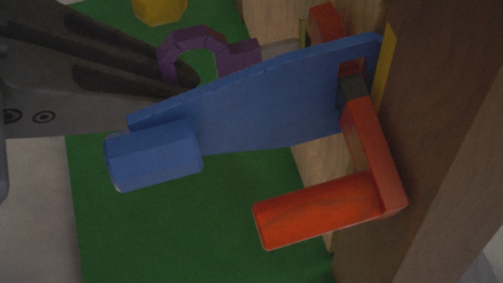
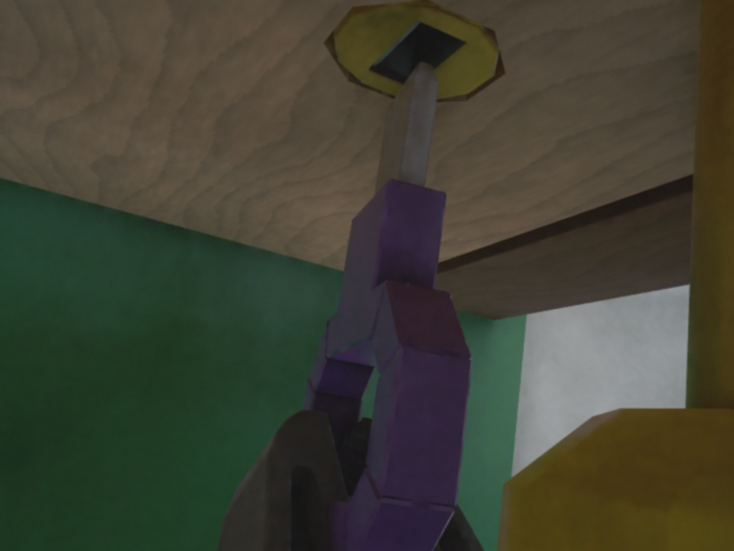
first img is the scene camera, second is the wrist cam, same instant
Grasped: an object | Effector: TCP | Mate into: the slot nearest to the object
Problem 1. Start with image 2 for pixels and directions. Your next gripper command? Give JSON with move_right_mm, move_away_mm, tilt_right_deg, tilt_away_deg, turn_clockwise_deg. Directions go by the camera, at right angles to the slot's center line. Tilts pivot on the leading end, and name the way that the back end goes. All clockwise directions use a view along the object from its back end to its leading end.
{"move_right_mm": -0.4, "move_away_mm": -0.2, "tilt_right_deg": -1, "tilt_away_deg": 1, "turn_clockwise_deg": 11}

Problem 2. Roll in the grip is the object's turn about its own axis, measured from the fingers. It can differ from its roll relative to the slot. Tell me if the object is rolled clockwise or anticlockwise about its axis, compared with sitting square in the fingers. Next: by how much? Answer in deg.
Anticlockwise, 13°
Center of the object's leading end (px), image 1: (301, 47)
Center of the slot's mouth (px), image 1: (307, 45)
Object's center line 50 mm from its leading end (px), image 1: (162, 80)
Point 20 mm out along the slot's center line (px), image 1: (253, 58)
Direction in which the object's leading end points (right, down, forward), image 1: [0.96, -0.24, 0.11]
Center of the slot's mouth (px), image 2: (414, 56)
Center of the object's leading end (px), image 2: (414, 77)
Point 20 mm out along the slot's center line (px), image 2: (386, 226)
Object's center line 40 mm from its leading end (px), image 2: (360, 447)
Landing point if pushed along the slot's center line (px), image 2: (417, 58)
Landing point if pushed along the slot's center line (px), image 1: (308, 46)

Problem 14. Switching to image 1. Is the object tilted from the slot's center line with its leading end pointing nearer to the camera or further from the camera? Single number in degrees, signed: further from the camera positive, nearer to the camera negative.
1

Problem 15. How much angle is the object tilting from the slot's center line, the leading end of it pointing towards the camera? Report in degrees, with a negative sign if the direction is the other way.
-1
